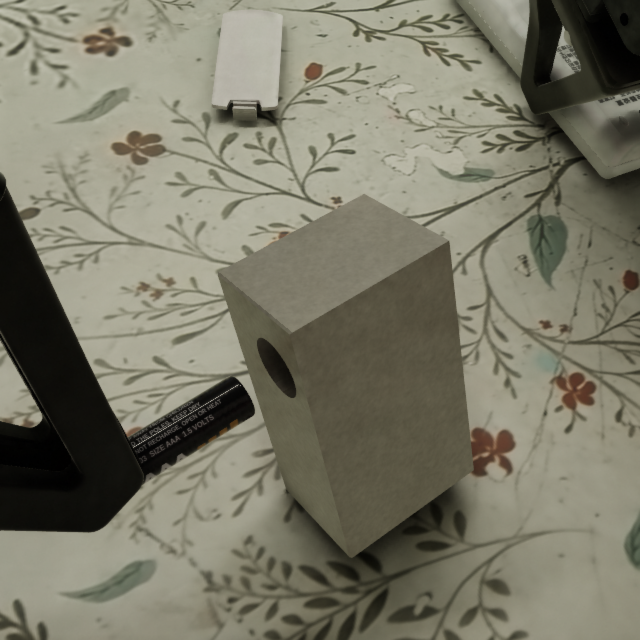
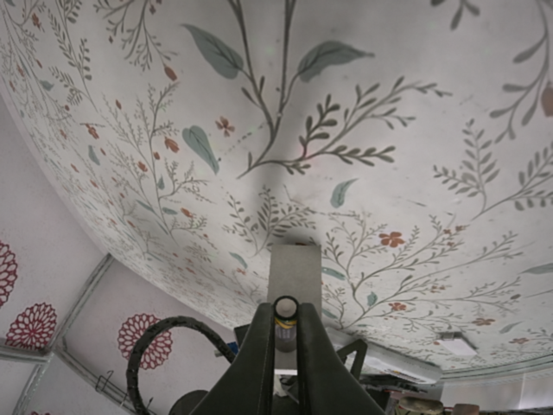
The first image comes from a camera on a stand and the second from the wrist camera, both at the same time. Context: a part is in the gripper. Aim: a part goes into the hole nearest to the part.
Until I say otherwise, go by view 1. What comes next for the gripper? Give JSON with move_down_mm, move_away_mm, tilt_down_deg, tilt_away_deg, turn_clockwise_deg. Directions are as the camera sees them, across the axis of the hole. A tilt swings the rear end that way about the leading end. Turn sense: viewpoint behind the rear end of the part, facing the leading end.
{"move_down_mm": -1.3, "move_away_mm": -0.9, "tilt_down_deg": 0, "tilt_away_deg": 0, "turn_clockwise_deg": 0}
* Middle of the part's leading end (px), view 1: [244, 394]
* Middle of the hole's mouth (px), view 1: [276, 368]
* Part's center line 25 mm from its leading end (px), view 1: [145, 454]
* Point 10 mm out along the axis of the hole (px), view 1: [238, 390]
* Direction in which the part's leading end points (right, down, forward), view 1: [0.80, -0.48, 0.35]
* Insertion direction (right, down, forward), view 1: [0.81, -0.47, 0.35]
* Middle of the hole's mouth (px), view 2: [286, 338]
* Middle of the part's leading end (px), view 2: [286, 332]
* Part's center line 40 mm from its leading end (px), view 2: [286, 310]
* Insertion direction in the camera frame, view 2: [0.03, 0.61, 0.79]
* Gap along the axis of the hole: 9 mm
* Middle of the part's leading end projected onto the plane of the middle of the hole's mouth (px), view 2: [286, 336]
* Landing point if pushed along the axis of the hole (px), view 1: [278, 373]
